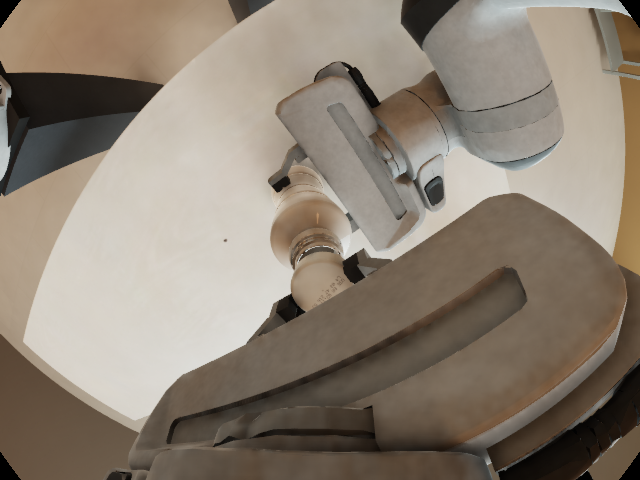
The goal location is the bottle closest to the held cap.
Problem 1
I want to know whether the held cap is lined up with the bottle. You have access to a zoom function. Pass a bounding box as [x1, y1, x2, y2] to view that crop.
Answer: [280, 230, 380, 330]
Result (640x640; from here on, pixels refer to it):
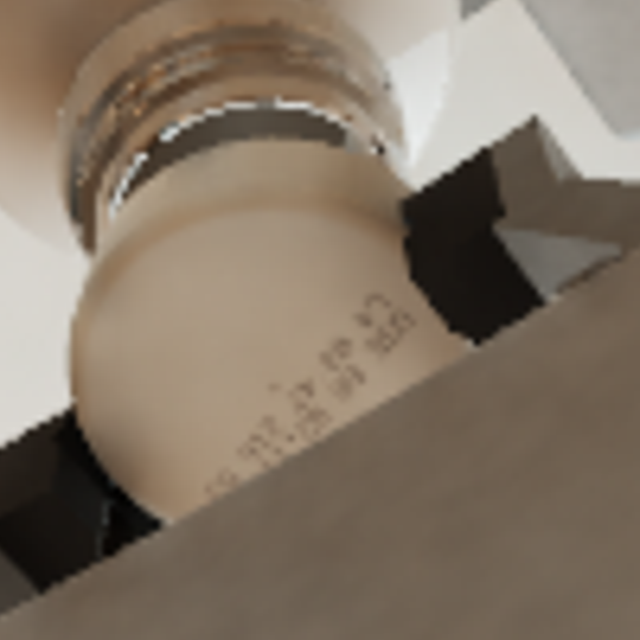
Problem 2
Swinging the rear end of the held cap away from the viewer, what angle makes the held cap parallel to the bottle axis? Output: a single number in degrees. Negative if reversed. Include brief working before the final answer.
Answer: Leading end at (279, 323)
10 mm back along its center line: (273, 370)
If it were straight, that would be at (298, 387)
The difference has a component of 19.9 px toward the viewer
At about 8.3 px/mm, that's 19.9 / 8.3 = 2.4 mm
Its rear end leans asin(2.4 / 10) = 14° that way, so its leading end points away from the viewer
Answer: 14
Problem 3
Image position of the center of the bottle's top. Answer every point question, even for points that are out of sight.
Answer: (254, 230)
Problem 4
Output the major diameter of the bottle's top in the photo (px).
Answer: 313 px
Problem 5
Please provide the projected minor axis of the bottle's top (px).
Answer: 256 px
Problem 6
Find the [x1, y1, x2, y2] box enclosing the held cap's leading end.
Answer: [83, 136, 478, 493]
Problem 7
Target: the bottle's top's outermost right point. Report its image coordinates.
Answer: (405, 184)
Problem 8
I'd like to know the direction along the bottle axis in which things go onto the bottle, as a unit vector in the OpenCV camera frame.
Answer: [-0.16, -0.46, 0.87]
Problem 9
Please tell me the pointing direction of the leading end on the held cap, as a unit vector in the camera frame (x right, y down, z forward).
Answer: [0.07, -0.29, 0.95]
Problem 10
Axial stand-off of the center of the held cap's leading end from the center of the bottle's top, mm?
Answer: 17.2 mm
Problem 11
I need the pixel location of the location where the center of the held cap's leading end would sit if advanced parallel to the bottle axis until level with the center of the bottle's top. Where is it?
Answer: (251, 227)
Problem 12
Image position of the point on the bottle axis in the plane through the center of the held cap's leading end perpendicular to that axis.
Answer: (283, 326)
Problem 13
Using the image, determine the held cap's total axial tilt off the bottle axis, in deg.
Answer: 17 deg
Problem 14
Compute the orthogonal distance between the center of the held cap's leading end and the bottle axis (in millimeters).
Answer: 0.5 mm
